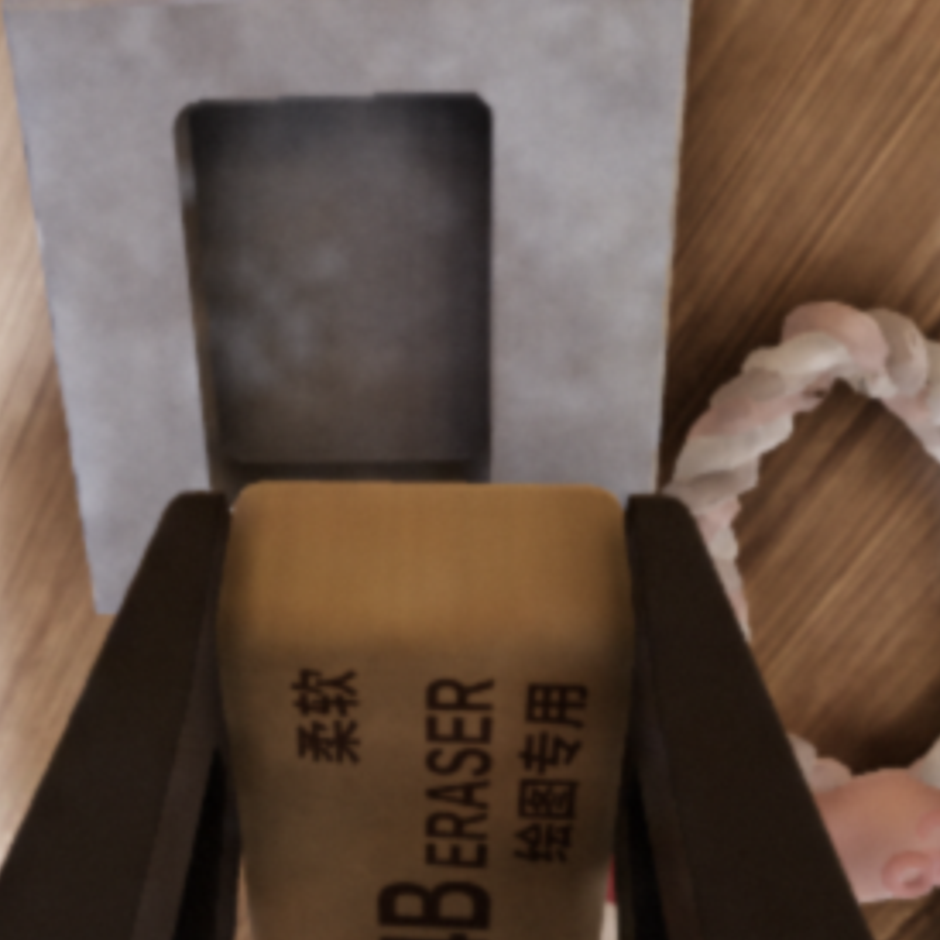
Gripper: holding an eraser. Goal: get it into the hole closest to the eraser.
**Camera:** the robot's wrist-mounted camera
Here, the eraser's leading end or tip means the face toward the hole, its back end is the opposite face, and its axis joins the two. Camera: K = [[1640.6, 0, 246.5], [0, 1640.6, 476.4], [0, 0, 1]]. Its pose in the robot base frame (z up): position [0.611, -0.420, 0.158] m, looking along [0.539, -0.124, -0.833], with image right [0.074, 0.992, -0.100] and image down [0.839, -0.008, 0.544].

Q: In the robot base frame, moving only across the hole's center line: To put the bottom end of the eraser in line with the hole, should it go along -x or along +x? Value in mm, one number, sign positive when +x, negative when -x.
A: -9.8
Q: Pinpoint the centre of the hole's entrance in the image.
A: [340, 318]
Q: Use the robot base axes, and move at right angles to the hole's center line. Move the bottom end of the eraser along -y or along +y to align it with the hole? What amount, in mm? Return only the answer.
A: -y, 7.5 mm
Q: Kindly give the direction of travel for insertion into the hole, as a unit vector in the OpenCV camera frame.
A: [0.10, -0.54, 0.83]
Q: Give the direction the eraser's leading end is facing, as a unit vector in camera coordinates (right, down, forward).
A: [0.10, -0.66, 0.74]
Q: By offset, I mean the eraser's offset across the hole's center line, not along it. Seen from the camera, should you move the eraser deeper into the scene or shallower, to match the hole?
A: Shallower
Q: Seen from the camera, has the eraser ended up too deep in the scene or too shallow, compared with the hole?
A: Too deep
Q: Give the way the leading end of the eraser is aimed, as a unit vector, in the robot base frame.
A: [-0.15, 0.01, -0.99]
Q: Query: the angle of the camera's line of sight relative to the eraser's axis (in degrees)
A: 48 degrees
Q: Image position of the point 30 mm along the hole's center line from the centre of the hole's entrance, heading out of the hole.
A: [318, 512]
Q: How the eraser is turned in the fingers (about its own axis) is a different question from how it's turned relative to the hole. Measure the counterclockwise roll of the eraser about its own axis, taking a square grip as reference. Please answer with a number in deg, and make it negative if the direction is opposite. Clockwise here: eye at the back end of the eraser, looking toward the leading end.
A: -1
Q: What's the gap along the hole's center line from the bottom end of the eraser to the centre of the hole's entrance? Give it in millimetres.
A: 36.3 mm
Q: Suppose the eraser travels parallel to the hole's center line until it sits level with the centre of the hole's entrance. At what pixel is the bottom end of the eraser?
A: [429, 414]
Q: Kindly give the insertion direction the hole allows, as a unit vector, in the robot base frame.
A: [0.00, 0.00, -1.00]
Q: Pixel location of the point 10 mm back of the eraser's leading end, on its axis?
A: [423, 789]
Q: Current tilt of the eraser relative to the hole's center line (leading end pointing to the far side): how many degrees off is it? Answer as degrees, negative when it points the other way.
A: -9
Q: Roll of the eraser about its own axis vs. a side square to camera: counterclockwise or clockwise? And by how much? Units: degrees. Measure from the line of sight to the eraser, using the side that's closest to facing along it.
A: counterclockwise, 1 degree
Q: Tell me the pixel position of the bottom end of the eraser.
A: [425, 675]
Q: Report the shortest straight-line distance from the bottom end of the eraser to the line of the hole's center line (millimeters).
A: 12.4 mm
